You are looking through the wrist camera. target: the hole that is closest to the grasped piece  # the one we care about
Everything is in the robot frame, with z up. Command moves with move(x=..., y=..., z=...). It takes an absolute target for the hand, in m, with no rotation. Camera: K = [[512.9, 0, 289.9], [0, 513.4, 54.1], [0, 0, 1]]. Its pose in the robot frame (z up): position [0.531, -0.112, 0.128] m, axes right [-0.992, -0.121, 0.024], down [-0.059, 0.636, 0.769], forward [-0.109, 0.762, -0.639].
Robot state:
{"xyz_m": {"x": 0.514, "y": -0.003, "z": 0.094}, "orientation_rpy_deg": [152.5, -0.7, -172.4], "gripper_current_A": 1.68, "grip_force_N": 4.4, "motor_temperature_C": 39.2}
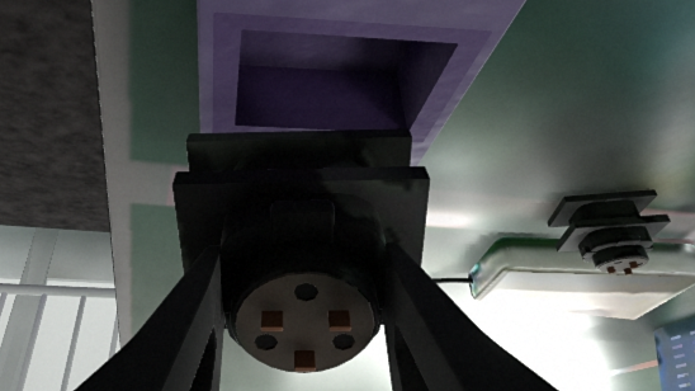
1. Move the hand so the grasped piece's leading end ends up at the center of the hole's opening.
move(x=0.504, y=-0.012, z=0.065)

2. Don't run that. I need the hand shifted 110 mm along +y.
move(x=0.514, y=0.107, z=0.094)

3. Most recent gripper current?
1.68 A
